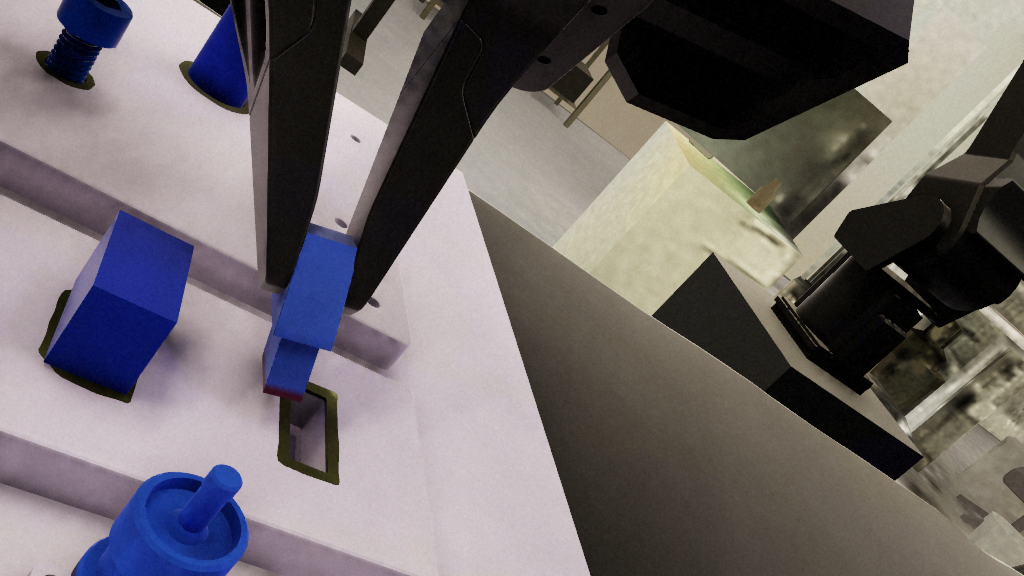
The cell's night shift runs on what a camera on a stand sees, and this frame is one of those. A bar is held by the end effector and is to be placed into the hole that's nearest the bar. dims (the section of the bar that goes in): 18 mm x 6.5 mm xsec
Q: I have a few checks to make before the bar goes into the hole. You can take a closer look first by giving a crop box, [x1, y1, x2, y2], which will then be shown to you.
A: [120, 170, 490, 540]
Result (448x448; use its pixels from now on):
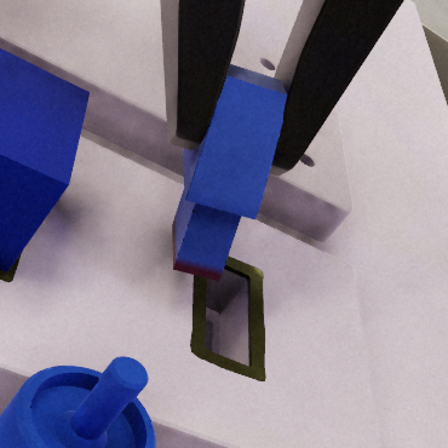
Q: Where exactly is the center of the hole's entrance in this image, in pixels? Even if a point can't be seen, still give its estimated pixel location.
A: x=228, y=310
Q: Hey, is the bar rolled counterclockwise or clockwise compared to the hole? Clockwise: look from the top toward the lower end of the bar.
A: Clockwise
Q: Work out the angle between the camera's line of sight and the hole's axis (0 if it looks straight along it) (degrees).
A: 55°
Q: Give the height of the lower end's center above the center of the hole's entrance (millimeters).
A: 4 mm
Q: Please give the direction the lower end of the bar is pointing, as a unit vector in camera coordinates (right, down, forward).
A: [-0.36, 0.92, 0.16]
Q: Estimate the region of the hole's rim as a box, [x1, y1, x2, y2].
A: [204, 256, 252, 368]
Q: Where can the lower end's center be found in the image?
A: x=194, y=251
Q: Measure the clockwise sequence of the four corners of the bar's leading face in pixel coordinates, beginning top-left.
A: x=172, y=224, x=214, y=235, x=219, y=281, x=172, y=269
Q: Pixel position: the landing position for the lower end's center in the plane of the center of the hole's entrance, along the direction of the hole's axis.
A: x=179, y=270
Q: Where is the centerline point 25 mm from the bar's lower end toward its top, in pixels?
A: x=252, y=86
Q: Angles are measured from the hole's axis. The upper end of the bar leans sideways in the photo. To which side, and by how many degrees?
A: Left, 18°
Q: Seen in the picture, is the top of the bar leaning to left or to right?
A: left
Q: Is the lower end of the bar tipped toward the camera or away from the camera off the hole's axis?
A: Toward
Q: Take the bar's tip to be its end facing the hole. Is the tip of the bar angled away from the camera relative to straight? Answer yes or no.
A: no
